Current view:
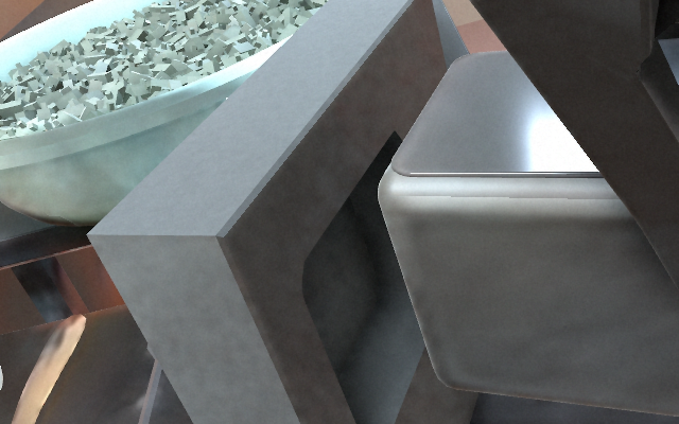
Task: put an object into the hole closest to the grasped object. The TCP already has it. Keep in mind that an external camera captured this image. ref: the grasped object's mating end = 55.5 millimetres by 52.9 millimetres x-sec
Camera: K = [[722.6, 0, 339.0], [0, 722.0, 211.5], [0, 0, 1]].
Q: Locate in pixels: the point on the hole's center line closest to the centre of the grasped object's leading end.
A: (447, 290)

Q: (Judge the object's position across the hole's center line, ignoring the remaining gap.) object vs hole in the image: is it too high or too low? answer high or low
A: high

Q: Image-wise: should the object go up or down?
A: Down

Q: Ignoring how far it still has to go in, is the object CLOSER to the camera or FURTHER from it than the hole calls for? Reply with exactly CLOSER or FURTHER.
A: CLOSER

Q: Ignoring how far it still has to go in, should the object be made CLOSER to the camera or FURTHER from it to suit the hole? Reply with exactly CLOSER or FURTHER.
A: FURTHER

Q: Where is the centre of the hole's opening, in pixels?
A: (386, 287)

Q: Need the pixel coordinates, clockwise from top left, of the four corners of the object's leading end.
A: (450, 49), (490, 232), (433, 395), (367, 188)

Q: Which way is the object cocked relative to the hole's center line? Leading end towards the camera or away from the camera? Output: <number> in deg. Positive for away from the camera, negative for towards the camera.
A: 0

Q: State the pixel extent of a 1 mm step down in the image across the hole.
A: 4.6

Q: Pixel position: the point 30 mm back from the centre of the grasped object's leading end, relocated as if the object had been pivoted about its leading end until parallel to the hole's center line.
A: (595, 214)

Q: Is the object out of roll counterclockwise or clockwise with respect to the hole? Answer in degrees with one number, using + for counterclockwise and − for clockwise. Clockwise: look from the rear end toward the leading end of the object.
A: 1

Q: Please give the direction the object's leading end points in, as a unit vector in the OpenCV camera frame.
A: [-0.89, 0.01, 0.46]

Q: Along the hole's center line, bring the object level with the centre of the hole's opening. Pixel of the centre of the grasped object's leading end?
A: (380, 215)

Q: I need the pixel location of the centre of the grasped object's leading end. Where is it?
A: (442, 215)

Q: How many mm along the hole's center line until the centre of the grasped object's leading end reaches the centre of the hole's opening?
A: 14 mm
